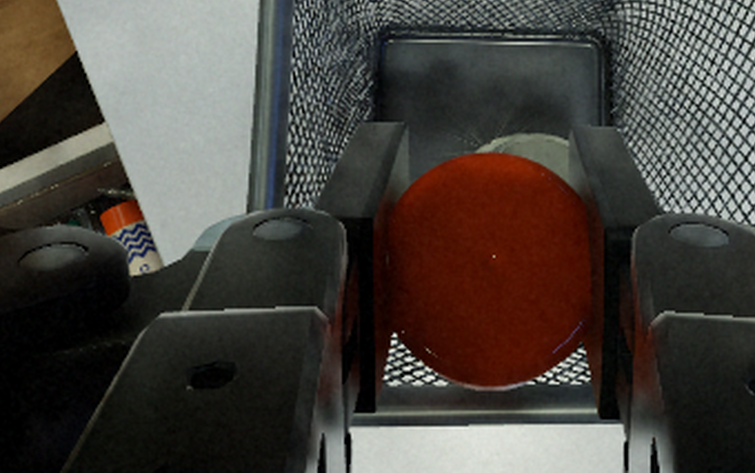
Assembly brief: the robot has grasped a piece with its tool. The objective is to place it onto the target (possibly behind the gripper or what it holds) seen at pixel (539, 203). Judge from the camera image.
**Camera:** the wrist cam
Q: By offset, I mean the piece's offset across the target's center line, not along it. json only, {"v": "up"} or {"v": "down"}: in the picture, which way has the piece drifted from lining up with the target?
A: {"v": "down"}

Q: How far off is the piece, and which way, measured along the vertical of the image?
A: 11.7 mm toward the bottom

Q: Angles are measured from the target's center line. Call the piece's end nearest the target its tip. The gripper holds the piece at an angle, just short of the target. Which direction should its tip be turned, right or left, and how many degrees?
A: Left, 5.5 degrees

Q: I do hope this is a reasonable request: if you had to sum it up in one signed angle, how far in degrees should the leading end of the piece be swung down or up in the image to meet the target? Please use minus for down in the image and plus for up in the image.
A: +11.5°

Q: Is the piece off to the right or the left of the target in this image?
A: The left
